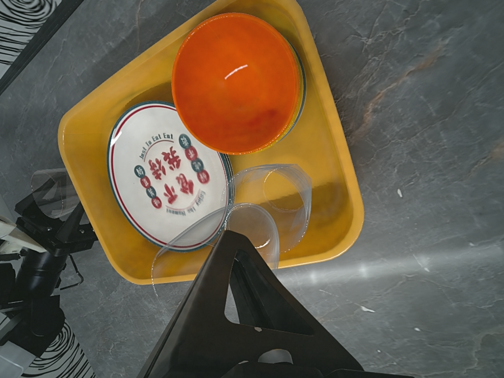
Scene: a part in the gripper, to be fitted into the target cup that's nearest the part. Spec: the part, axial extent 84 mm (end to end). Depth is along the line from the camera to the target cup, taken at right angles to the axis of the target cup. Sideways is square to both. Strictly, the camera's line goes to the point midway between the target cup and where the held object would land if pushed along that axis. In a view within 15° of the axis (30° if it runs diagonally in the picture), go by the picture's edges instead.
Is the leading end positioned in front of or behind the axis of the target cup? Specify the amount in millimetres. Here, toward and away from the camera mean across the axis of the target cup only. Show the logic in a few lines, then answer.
Leading end at [250, 227], target cup at [261, 213]
Gap along the axis ≈ 10.9 mm
Pushed straight in, it lands at [254, 222]
Its miss has a component of 11.3 px away from the viewer
Scale that way ≈ 0.96 px/mm
Offset = 11.3 / 0.96 = 11.8 mm
Answer: 11.8 mm behind
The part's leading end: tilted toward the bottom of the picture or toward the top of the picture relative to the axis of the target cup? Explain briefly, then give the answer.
Leading end at [250, 227]
10 mm back along its center line: [246, 232]
If it were straight, that would be at [245, 232]
The difference has a component of 1.3 px toward the bottom of the picture
At about 1.2 px/mm, that's 1.3 / 1.2 = 1.1 mm
Its tail end leans asin(1.1 / 10) = 6° that way, so its leading end points toward the top of the picture
Answer: up
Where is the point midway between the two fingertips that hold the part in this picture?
[229, 243]
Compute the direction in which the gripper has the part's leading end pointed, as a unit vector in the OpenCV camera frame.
[0.31, -0.34, 0.89]
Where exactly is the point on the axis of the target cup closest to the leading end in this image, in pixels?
[256, 217]
